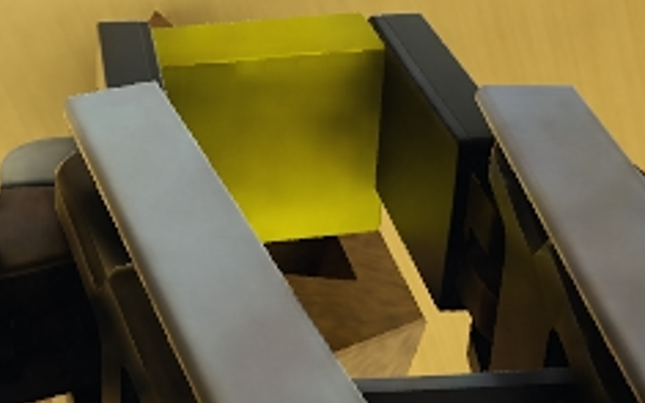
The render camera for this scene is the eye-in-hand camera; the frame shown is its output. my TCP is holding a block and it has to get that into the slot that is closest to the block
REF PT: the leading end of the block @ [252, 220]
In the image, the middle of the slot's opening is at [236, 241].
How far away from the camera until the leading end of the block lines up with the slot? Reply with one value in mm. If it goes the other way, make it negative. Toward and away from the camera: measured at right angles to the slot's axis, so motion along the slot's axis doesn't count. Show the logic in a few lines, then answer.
Leading end at [252, 220], slot at [236, 241]
Gap along the axis ≈ 9.0 mm
Pushed straight in, it lands at [236, 273]
Its miss has a component of 30.8 px toward the camera
Scale that way ≈ 3.91 px/mm
Offset = 30.8 / 3.91 = 7.9 mm
Answer: +7.9
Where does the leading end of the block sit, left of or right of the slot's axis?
Right
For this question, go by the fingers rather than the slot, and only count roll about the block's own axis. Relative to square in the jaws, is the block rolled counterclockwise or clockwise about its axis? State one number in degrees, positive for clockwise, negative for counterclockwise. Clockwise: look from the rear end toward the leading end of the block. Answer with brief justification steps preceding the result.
Across its leading end, its midline runs from [136, 232] to [365, 209]
Square in the fingers, that would run from [134, 225] to [369, 215]
So it's rolled about 6° counterclockwise
Answer: -6
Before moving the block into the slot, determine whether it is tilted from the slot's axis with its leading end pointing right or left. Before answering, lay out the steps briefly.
Leading end at [252, 220]
20 mm back along its center line: [256, 87]
If it were straight, that would be at [289, 92]
The difference has a component of 33.2 px left
At about 7.85 px/mm, that's 33.2 / 7.85 = 4.2 mm
Its rear end leans asin(4.2 / 20) = 12° that way, so its leading end points right
Answer: Right
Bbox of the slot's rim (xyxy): [117, 203, 358, 281]
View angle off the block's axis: 59°
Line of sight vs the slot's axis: 57°
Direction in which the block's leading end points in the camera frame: [0.02, 0.91, 0.40]
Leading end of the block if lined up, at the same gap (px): [251, 189]
